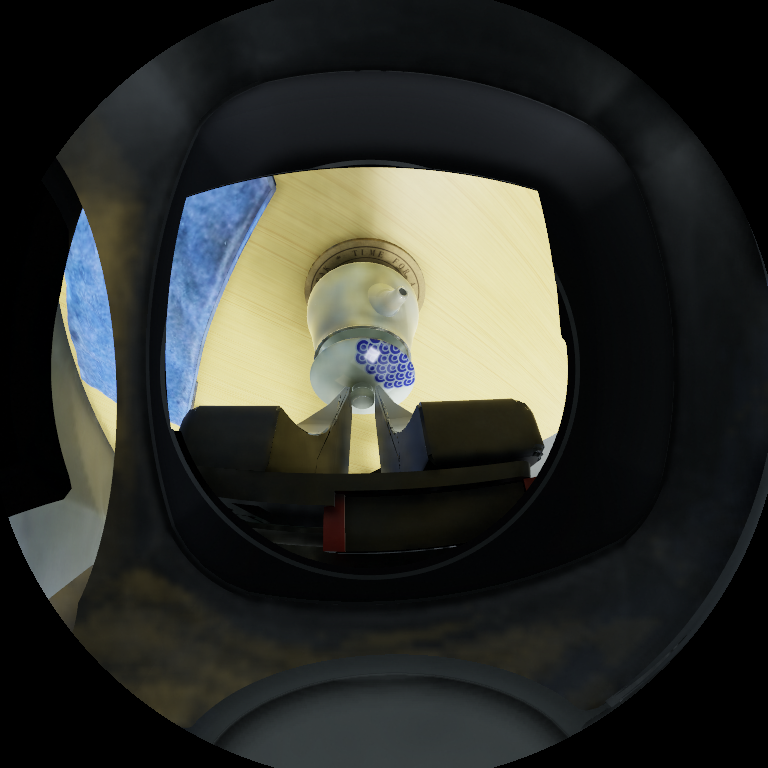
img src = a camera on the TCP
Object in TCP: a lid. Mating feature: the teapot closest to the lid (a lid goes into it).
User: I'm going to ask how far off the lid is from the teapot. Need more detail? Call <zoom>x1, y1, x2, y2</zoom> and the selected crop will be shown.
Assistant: <zoom>250, 250, 430, 430</zoom>
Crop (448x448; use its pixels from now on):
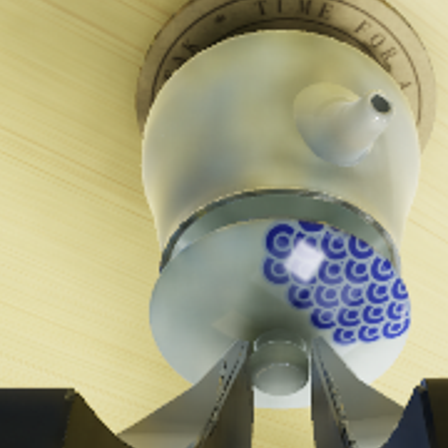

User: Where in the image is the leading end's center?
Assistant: (280, 294)

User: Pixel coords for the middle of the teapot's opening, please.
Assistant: (280, 283)

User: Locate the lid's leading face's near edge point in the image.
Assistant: (280, 211)

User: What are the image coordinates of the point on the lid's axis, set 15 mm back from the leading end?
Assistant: (279, 338)

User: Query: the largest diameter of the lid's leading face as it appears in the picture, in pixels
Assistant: 204

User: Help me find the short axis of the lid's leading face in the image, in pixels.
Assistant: 150

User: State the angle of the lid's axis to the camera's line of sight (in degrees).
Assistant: 42.7

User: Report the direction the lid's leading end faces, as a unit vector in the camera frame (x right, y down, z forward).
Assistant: [-0.05, -0.72, 0.69]

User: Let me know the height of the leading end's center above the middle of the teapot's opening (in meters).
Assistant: 0.004

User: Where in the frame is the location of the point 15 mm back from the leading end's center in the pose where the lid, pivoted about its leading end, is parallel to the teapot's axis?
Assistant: (280, 342)

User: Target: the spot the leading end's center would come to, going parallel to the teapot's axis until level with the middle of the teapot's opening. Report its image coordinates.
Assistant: (280, 283)

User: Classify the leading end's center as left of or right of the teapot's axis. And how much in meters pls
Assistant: 0.000 m

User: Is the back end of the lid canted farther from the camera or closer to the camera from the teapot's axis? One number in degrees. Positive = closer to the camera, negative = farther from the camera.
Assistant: 5.5

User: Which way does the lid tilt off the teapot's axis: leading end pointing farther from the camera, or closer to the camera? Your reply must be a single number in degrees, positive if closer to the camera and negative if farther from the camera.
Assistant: -5.5
